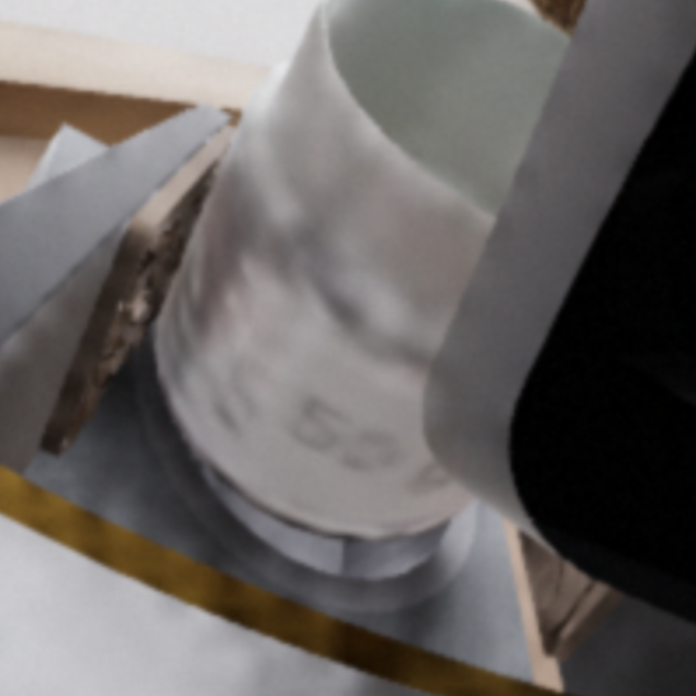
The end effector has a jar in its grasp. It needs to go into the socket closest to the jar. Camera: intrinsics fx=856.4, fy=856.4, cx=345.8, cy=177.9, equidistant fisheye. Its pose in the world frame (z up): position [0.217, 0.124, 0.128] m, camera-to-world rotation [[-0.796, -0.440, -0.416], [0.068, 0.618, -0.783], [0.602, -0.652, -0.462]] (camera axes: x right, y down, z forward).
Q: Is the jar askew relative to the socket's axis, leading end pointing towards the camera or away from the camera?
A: away

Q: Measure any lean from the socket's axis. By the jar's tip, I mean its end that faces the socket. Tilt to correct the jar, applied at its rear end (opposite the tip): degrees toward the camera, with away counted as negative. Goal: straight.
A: -12°

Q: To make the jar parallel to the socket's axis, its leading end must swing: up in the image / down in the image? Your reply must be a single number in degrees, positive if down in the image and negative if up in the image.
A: -9

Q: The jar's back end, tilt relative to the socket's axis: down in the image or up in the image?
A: up
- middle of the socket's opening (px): [323, 415]
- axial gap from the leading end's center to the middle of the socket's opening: 10 mm

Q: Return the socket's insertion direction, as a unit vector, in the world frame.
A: [0.00, 0.00, -1.00]

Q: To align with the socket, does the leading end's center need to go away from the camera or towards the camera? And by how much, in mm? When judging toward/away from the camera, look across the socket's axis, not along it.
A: 5 mm away

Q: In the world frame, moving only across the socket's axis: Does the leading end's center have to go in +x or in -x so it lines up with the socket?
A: -x

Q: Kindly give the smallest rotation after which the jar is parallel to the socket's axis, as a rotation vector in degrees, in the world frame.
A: [3, -14, 0]
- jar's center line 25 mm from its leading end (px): [414, 261]
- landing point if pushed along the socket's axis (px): [291, 414]

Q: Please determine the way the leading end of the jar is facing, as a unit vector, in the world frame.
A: [-0.24, -0.06, -0.97]
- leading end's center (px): [333, 378]
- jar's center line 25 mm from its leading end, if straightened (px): [455, 268]
